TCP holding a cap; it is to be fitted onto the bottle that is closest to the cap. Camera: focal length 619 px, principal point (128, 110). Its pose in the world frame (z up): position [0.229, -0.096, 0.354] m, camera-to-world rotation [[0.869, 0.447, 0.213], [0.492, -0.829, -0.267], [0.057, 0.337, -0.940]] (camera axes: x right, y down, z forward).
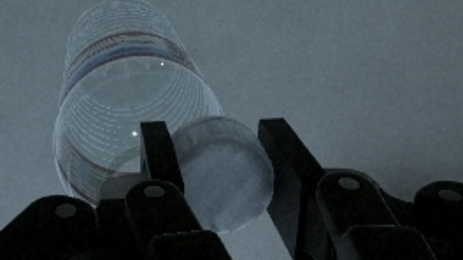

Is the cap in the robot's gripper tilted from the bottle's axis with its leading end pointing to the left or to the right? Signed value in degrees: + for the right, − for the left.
0
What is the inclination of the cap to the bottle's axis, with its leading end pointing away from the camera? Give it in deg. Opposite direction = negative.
-1
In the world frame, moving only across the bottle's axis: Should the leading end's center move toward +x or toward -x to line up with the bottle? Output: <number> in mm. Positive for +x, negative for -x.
-4.9
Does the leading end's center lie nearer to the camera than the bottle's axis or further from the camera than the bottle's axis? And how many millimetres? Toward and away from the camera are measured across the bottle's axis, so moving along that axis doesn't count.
11.8 mm nearer
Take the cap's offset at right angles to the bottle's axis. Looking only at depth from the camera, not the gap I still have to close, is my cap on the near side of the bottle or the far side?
It's on the near side.
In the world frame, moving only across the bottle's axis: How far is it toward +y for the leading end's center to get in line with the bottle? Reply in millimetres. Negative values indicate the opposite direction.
-22.4
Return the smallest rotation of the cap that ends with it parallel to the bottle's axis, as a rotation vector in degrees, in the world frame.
[-1, 0, 0]
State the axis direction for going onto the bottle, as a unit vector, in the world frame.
[0.00, 0.00, -1.00]
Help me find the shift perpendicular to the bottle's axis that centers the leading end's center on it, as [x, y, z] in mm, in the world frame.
[-4.9, -22.4, 0.0]
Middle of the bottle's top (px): (150, 189)
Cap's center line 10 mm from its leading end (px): (219, 179)
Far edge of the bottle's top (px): (163, 229)
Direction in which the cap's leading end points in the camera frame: [-0.05, -0.35, 0.93]
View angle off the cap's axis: 28°
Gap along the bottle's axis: 18.4 mm
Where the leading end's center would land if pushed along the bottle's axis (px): (200, 138)
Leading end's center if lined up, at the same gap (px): (155, 219)
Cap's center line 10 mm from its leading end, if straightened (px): (219, 179)
